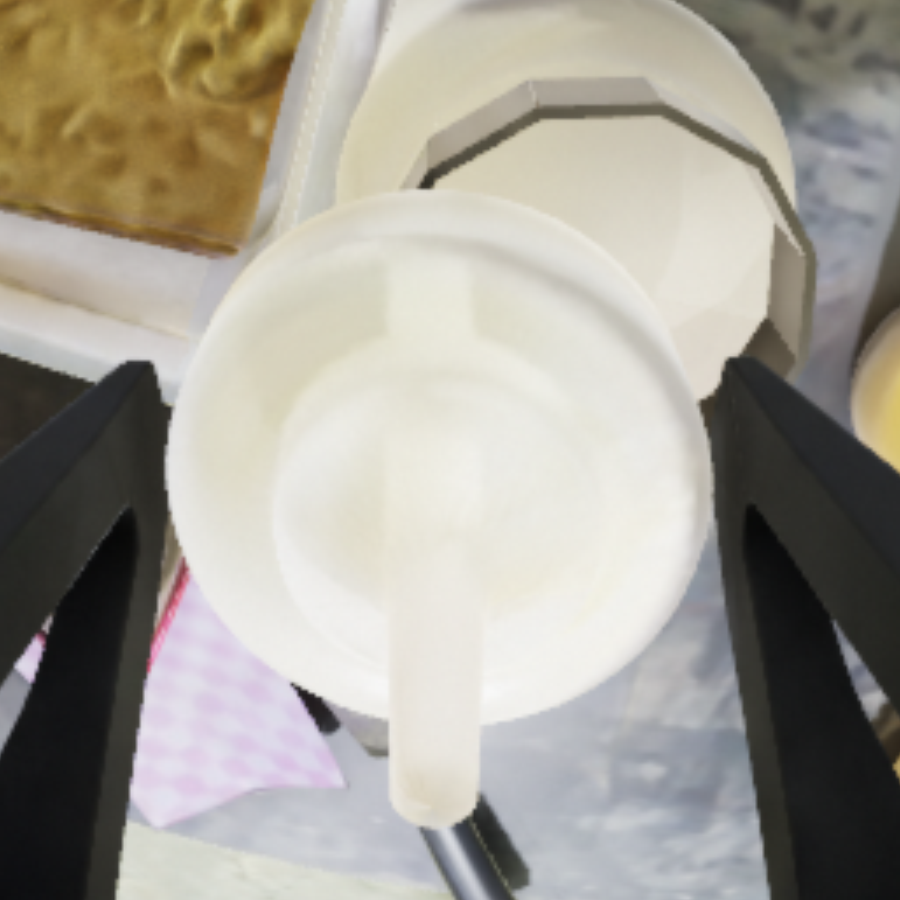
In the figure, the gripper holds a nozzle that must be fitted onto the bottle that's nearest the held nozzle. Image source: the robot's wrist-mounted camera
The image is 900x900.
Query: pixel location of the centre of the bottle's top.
[597, 323]
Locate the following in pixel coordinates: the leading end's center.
[439, 438]
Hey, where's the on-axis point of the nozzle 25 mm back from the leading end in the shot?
[437, 568]
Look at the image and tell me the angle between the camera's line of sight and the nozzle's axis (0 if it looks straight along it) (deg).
28 degrees
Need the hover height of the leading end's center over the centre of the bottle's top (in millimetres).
4.7 mm
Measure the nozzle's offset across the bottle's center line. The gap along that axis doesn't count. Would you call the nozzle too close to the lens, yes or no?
No
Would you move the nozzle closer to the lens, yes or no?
Yes
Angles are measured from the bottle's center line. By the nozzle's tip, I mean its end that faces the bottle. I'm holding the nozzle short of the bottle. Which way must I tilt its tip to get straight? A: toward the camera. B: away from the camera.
A
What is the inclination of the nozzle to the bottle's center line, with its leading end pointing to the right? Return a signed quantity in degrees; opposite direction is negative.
0
